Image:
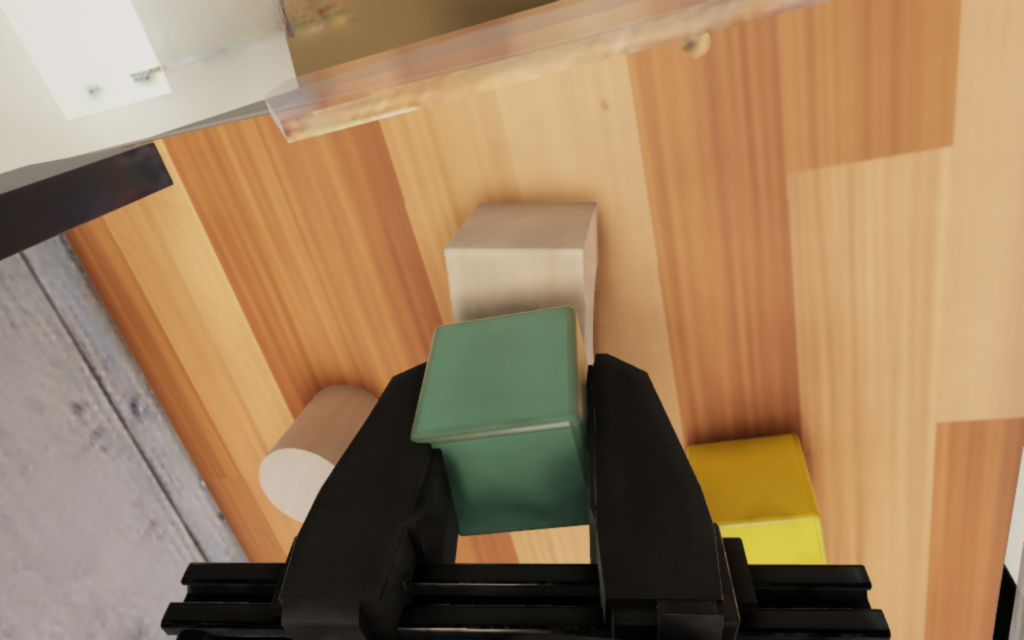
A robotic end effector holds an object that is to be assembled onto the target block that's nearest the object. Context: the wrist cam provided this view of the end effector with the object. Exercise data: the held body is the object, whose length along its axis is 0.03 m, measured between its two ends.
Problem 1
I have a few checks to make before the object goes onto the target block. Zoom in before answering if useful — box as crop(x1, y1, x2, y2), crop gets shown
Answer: crop(280, 40, 880, 640)
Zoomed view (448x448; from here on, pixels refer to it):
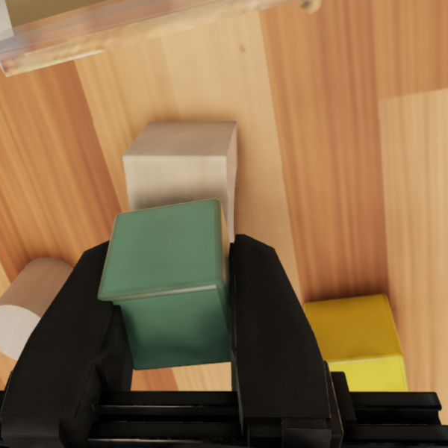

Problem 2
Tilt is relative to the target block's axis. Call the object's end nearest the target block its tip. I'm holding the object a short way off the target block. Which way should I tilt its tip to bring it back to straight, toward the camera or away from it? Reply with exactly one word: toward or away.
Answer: away

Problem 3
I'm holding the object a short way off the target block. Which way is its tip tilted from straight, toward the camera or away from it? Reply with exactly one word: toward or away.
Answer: toward
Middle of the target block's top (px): (180, 251)
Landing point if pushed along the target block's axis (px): (184, 227)
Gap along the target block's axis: 8.4 mm

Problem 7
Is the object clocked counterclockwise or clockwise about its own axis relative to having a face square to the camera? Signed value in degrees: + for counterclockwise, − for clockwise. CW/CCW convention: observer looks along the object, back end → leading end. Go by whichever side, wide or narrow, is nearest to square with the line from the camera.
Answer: 16

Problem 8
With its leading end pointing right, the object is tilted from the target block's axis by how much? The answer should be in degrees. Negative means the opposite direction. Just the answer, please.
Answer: -11

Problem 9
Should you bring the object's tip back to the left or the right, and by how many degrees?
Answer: The right, 11°
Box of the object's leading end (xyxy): [114, 194, 237, 283]
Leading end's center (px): (178, 243)
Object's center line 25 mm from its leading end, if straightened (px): (156, 301)
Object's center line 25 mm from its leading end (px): (173, 315)

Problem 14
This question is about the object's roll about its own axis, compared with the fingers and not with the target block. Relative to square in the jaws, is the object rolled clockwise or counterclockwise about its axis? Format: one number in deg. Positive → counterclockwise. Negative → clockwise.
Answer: 9

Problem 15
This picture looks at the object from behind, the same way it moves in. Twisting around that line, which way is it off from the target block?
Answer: Counterclockwise.

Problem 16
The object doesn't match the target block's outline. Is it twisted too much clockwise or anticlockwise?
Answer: anticlockwise

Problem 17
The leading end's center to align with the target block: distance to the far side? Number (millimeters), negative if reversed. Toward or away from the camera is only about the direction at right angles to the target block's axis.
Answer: 8.3

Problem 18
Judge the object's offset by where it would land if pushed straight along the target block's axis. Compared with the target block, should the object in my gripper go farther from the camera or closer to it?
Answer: It should go farther from the camera.
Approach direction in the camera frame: [0.21, -0.47, 0.86]
